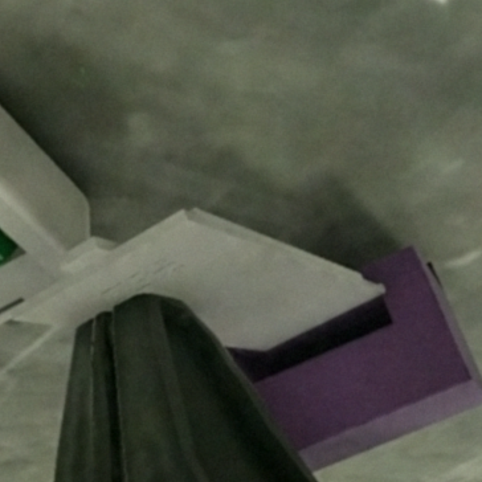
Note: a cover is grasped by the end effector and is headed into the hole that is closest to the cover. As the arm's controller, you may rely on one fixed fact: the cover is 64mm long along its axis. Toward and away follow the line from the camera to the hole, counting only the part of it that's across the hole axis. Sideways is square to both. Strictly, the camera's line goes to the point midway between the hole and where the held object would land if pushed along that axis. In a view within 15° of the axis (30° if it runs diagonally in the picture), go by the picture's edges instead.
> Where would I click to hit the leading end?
[324, 318]
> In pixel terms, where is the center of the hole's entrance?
[310, 337]
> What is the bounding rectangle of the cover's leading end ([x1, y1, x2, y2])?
[266, 284, 386, 351]
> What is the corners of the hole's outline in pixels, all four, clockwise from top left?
[232, 351], [378, 286], [393, 323], [244, 387]
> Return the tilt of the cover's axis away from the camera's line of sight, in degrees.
23°
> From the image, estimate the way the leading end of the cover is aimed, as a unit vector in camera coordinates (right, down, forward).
[0.43, 0.13, 0.89]
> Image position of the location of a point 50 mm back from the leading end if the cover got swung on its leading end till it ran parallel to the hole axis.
[203, 238]
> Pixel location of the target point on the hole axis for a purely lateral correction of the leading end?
[307, 336]
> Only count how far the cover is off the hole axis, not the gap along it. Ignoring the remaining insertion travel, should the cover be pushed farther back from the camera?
Yes.
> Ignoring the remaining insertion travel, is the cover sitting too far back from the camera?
No.
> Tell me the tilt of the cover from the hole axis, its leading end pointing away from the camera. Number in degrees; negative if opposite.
-3
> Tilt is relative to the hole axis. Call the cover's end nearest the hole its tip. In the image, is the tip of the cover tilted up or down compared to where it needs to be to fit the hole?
up
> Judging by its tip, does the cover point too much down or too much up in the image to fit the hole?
up
